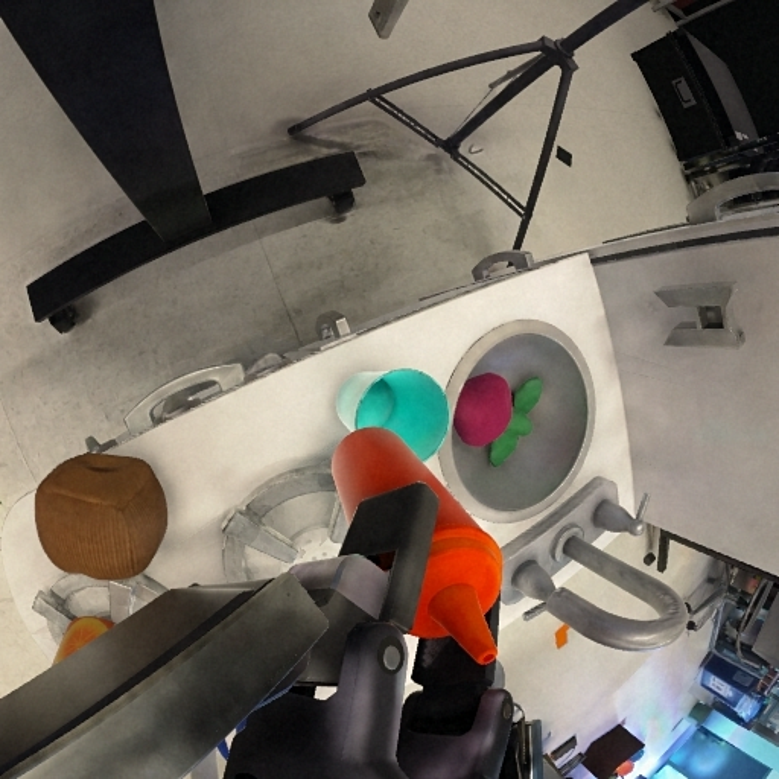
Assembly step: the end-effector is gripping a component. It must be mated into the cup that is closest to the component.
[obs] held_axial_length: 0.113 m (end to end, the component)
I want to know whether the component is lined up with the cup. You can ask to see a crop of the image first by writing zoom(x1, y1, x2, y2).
zoom(250, 280, 720, 750)
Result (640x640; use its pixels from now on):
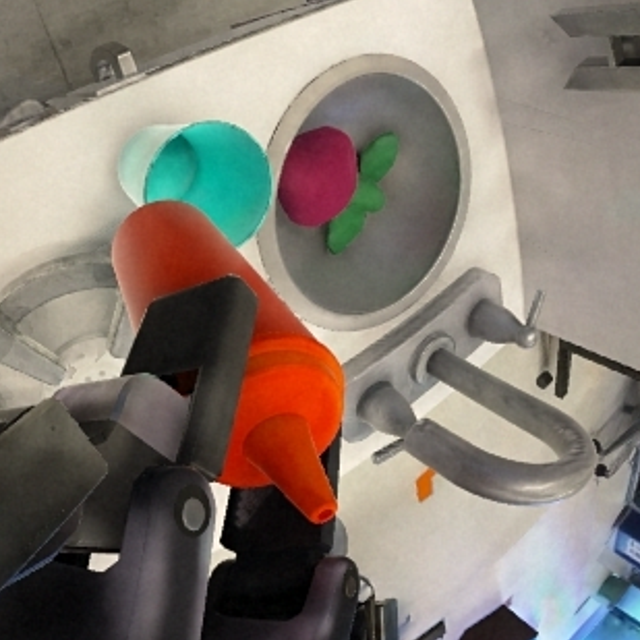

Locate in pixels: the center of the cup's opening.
(211, 191)

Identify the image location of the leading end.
(165, 250)

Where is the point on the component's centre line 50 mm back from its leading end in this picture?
(208, 323)

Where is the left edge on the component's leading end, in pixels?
(110, 253)

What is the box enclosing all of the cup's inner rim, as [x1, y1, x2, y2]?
[146, 124, 270, 255]

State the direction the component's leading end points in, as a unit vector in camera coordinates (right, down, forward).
[-0.25, -0.17, 0.95]

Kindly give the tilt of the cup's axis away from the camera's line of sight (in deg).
24°

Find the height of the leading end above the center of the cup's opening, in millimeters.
6.9 mm

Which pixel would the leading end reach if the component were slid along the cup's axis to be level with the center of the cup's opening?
(159, 245)

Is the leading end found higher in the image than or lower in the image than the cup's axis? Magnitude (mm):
lower, 17.5 mm

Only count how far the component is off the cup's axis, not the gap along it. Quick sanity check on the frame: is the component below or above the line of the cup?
Below

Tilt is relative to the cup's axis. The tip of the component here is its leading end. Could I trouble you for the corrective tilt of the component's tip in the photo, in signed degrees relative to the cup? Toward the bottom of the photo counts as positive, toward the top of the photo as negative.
+4°

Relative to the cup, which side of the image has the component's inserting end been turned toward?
Right

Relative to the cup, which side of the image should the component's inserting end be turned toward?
Left

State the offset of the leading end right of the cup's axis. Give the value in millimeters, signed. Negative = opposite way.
-19.0

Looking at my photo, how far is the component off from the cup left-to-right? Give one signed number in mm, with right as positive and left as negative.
-19.0 mm
